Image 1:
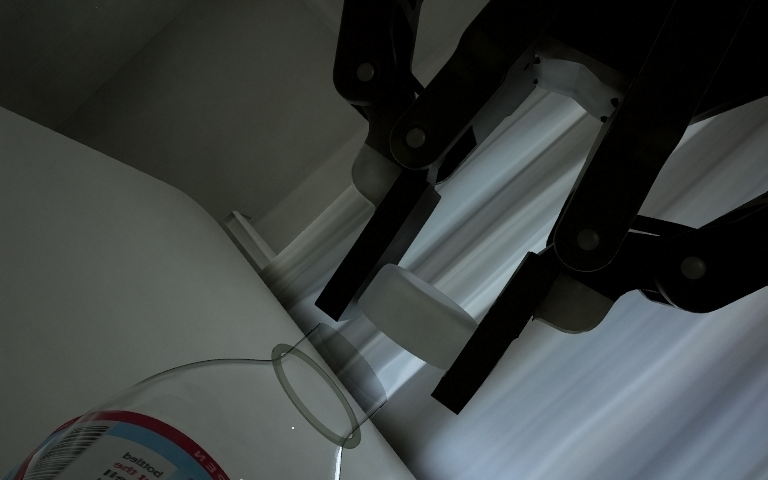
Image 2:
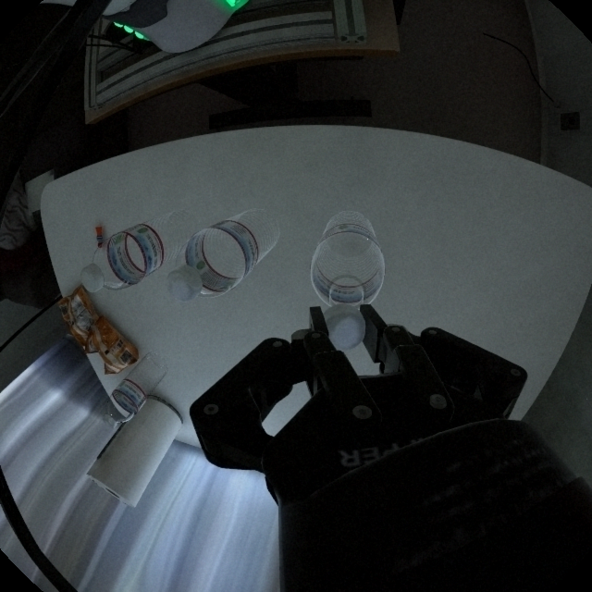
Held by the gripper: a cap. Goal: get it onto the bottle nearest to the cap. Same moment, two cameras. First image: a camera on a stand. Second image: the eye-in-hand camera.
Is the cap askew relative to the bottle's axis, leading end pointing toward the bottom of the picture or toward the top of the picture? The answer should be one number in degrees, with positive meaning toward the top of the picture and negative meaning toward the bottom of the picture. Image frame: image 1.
-13

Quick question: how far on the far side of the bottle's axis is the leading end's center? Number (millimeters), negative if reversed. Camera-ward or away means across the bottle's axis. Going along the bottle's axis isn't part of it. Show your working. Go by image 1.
Image 1: leading end at (405, 333), bottle at (352, 361)
Image 2: leading end at (341, 324), bottle at (346, 300)
Let g be the gap along the axis, d the offset away from image 1's camera, and s the offset downward in image 1
s ≈ 3.2 mm
In image 1 it looks 13.8 mm out along the axis: 0.97 g + 0.23 d = 13.8
In image 2 it looks 14.9 mm out along the axis: 0.46 g + 0.88 d + 0.06 s = 14.9
Solving: g = 11.7 mm, d = 10.6 mm
Final answer: 10.6

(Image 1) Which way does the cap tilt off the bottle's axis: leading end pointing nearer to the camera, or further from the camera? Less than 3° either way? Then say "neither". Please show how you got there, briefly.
If it were straight, the cap would be seen about 83° from end-on
It's seen about 78° from end-on
Its rear end leans 83 - 78 = 5° nearer to the camera, so its leading end points further from the camera
Final answer: Further
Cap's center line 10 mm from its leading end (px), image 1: (429, 299)
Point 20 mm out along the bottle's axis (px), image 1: (420, 301)
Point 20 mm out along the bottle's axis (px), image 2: (345, 316)
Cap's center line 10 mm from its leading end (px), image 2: (344, 331)
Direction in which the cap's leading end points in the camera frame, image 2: [-0.03, -0.35, 0.94]
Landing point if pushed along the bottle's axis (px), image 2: (341, 314)
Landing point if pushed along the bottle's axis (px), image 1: (369, 365)
